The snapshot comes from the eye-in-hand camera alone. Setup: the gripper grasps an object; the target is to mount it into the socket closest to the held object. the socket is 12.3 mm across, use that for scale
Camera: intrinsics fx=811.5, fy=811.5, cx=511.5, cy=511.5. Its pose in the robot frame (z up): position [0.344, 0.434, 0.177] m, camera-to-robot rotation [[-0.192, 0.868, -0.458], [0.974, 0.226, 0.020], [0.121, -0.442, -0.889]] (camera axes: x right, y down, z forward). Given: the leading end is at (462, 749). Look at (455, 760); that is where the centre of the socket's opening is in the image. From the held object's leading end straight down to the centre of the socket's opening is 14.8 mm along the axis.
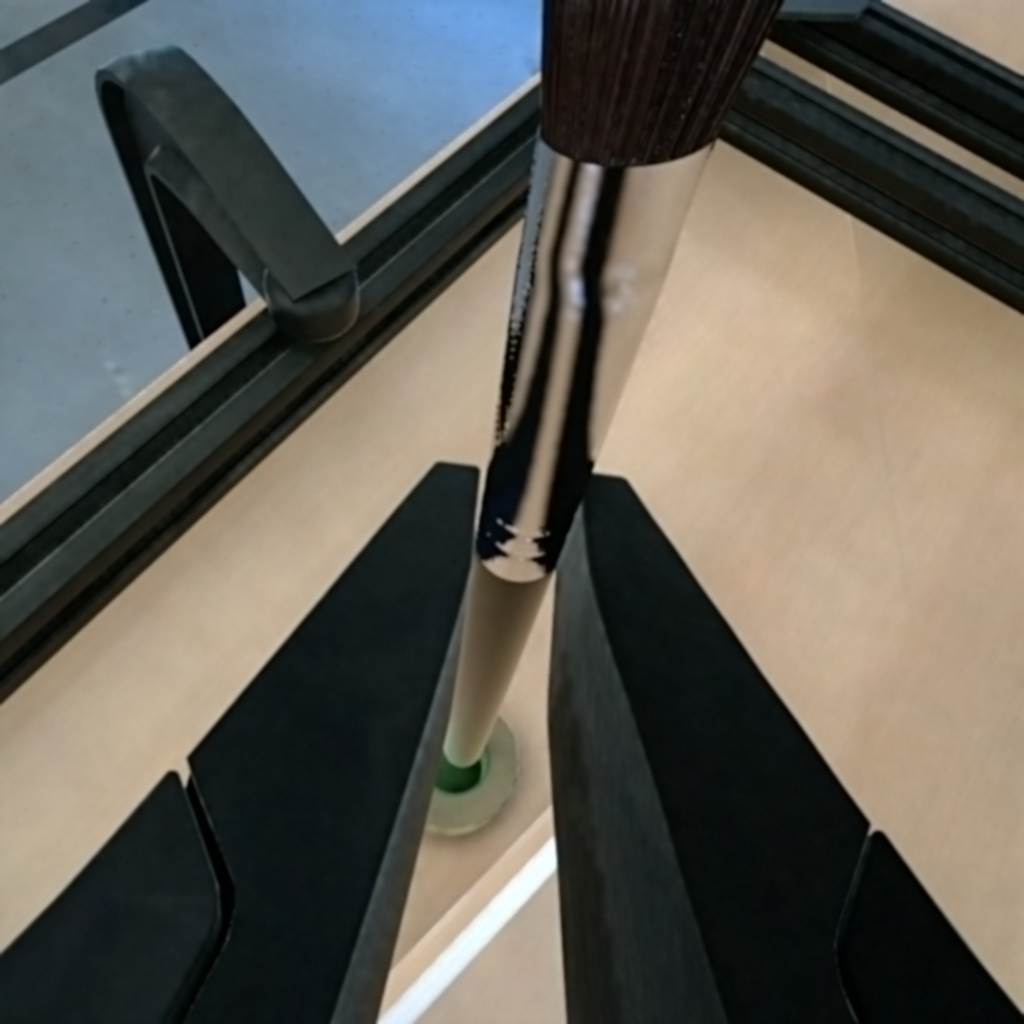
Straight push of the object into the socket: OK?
Yes. It's lined up and straight, so slide it straight in.
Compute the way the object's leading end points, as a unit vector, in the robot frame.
[0.03, 0.01, -1.00]
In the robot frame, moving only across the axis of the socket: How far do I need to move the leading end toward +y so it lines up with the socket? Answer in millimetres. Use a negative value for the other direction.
-1
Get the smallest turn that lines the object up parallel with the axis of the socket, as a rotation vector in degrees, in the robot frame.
[-1, 2, 0]
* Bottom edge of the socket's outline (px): (454, 793)
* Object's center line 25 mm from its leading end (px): (472, 714)
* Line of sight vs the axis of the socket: 10 degrees
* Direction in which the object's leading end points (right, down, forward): [-0.11, 0.47, 0.88]
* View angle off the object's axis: 12 degrees
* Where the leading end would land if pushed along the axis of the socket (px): (457, 763)
